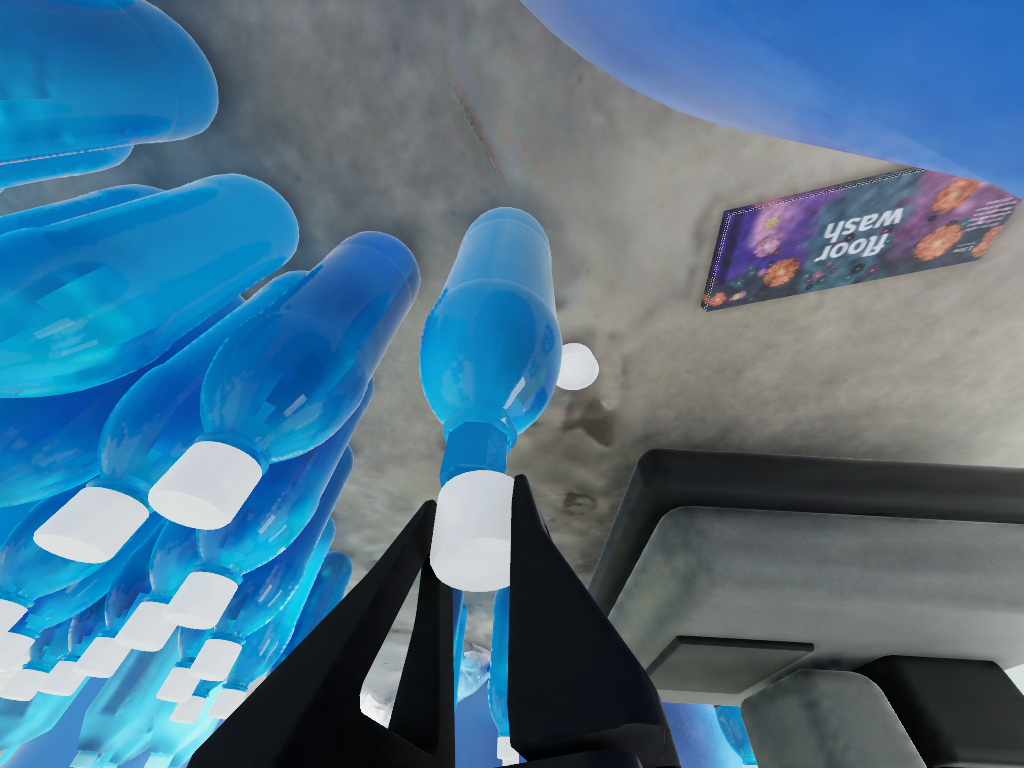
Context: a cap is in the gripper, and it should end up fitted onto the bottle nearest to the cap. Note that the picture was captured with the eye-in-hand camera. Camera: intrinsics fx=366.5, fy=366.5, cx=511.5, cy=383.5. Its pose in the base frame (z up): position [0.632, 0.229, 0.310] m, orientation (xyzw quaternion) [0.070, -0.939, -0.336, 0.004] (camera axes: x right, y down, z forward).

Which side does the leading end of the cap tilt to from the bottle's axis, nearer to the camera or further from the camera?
further
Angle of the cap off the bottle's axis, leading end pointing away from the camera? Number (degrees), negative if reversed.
7
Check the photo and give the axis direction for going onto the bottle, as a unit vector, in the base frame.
[0.00, 0.00, -1.00]
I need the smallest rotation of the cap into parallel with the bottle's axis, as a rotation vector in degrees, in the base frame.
[-7, 5, 0]
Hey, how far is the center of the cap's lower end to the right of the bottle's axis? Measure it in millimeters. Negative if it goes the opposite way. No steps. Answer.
4.2
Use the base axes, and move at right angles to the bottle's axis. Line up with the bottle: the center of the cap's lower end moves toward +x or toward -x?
+x
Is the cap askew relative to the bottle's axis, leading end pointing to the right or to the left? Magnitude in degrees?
5° left
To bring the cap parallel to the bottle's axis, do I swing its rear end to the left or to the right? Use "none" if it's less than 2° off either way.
left
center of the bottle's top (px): x=472, y=484
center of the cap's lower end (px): x=482, y=501
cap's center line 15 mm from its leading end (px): x=481, y=539
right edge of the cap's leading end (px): x=525, y=503
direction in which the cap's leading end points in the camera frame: [-0.05, -0.54, 0.84]
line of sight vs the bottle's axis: 55°
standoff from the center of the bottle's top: 6.9 mm
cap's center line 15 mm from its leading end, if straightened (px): x=477, y=542
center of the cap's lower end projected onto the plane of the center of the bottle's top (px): x=484, y=484
